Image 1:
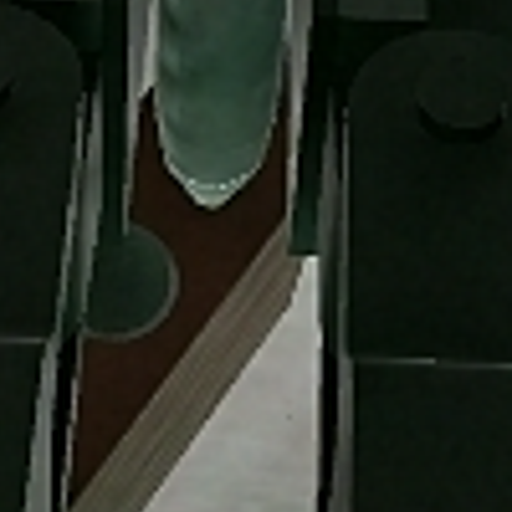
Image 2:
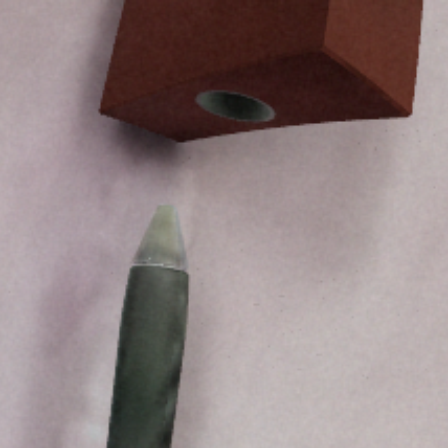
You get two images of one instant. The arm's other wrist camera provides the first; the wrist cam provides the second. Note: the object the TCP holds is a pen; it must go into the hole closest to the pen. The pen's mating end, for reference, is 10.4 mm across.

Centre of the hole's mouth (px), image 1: (112, 279)
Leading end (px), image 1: (211, 193)
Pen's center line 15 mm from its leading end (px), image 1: (215, 115)
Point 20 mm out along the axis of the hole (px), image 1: (130, 184)
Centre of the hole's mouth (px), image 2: (235, 107)
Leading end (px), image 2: (167, 205)
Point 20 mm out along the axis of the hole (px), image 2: (212, 221)
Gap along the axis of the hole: 19.1 mm
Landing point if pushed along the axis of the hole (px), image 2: (189, 96)
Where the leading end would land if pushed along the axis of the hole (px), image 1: (188, 282)

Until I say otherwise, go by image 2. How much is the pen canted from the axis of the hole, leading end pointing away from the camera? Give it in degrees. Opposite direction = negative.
1

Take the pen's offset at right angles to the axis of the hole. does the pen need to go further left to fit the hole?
no

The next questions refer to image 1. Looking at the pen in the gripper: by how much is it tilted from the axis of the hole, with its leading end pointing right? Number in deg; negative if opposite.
5
